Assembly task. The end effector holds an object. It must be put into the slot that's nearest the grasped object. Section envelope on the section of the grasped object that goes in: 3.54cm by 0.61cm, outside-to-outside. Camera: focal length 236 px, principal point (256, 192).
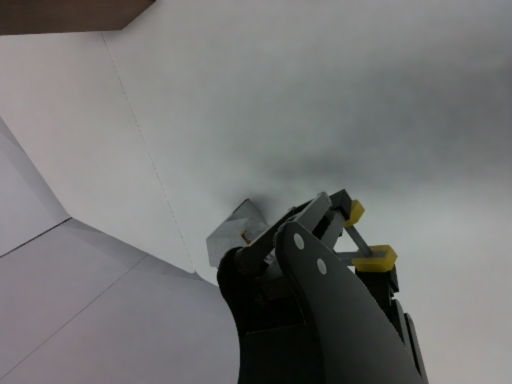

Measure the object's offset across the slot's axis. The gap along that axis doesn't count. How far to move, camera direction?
2.1 mm away from the camera.
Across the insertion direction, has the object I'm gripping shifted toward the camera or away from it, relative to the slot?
It has shifted toward the camera.
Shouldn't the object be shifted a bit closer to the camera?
No
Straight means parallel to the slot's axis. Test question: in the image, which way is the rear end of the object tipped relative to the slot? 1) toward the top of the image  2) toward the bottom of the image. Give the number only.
1
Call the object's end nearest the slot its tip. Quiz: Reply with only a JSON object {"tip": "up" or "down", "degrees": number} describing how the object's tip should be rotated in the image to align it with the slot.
{"tip": "up", "degrees": 4}
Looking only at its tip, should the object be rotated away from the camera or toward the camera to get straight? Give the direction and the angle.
Toward the camera, 2°
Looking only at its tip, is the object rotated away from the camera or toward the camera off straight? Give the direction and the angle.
Away from the camera, 2°
